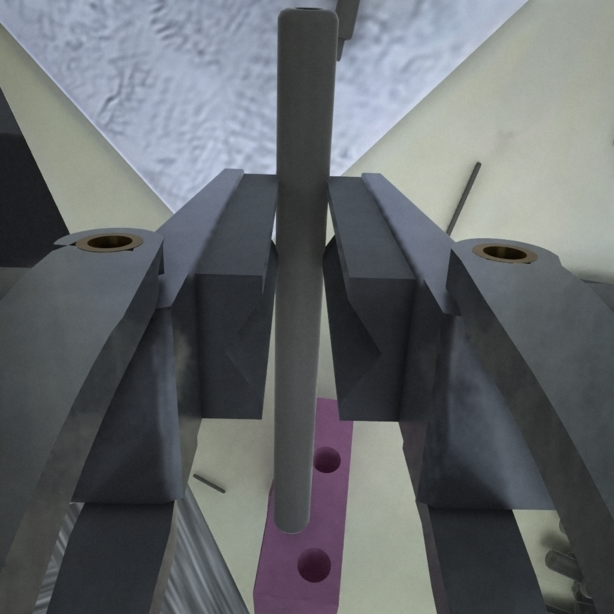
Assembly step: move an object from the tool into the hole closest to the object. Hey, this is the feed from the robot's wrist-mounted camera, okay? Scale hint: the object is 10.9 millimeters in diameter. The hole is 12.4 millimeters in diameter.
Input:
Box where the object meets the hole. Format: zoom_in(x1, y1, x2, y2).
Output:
zoom_in(180, 394, 400, 614)
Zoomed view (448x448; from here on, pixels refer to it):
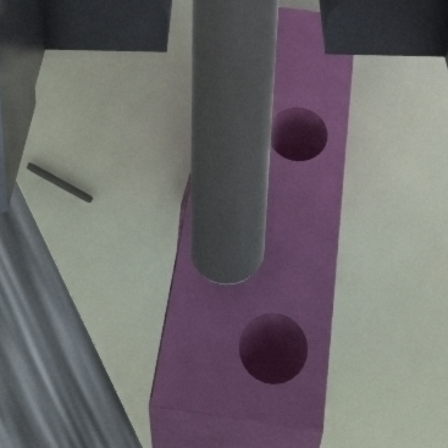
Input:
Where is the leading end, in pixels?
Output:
(226, 258)
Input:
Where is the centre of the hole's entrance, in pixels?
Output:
(273, 347)
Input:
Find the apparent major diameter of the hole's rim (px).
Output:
72 px
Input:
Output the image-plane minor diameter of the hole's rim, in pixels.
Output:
68 px
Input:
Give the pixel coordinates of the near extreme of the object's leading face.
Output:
(223, 289)
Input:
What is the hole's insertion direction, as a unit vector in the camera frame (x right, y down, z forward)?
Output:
[-0.04, 0.70, 0.71]
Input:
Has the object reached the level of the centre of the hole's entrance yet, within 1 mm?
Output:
no
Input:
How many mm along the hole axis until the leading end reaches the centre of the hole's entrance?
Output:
47.0 mm
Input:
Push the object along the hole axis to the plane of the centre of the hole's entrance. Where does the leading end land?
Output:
(222, 371)
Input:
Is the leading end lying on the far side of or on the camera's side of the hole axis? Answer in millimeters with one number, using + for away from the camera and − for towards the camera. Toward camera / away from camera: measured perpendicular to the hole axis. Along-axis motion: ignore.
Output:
-4.9
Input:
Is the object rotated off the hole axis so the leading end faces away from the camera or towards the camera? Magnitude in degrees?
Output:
towards, 14°
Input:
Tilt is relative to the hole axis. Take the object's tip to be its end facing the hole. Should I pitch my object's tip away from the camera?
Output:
Yes.
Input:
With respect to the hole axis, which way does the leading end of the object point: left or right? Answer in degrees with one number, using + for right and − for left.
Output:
1
